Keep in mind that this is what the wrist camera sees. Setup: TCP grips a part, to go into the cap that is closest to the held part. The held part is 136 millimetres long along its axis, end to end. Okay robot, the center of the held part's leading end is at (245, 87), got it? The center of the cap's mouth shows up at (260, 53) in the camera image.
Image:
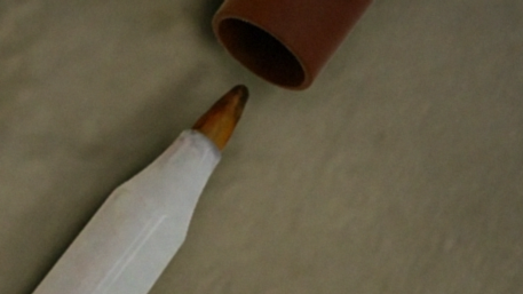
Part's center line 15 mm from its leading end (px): (154, 207)
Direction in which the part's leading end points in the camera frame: [0.59, -0.78, 0.23]
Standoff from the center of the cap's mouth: 1.5 mm
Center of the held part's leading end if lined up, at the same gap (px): (251, 66)
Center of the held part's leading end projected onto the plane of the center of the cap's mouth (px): (254, 74)

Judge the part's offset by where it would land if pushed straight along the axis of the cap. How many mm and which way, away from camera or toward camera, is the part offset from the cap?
5.3 mm away from the camera.

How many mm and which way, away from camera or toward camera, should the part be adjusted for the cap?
5.3 mm toward the camera.

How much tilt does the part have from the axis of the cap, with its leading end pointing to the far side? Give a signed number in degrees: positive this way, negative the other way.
+5

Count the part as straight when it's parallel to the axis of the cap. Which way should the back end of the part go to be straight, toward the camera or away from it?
Away from the camera, by 5°.
